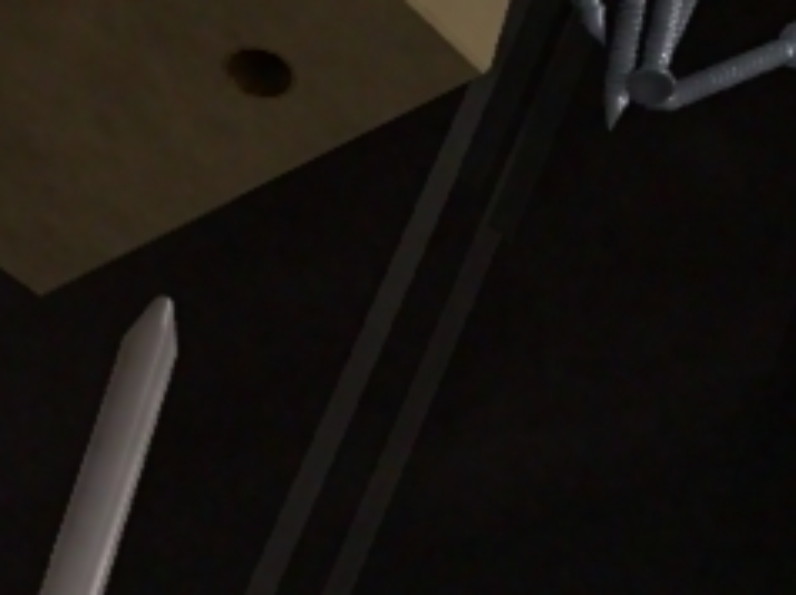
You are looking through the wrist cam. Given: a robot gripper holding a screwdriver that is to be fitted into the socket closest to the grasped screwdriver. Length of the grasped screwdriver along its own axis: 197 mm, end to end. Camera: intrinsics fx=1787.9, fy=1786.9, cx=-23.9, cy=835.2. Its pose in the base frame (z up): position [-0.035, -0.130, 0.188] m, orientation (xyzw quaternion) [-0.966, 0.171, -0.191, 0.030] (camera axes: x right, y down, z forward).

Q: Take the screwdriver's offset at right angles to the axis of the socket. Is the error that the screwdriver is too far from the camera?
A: Yes
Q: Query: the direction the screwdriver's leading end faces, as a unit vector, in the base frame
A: [0.68, 0.70, -0.22]
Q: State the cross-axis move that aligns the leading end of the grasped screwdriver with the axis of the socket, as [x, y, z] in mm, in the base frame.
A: [0.2, -0.2, 4.4]
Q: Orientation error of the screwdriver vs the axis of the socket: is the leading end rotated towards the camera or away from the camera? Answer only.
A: away
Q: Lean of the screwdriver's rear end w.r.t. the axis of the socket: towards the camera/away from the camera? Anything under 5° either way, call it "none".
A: towards
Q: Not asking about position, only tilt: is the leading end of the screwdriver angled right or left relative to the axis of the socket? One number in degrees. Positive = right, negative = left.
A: -1
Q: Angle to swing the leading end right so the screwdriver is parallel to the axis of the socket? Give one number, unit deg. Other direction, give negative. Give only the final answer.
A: 1
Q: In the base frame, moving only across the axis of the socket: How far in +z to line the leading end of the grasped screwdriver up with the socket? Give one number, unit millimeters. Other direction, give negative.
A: 4
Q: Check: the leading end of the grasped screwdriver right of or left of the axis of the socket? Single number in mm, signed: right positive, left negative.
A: -2
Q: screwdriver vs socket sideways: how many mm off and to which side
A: 2 mm, left
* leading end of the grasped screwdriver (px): (163, 303)
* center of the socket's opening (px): (259, 73)
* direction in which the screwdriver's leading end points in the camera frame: [0.28, -0.84, 0.46]
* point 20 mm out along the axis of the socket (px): (199, 253)
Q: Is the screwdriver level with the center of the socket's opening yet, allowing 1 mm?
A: no
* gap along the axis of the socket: 23 mm
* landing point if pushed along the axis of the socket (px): (233, 96)
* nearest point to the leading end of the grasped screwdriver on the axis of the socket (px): (188, 285)
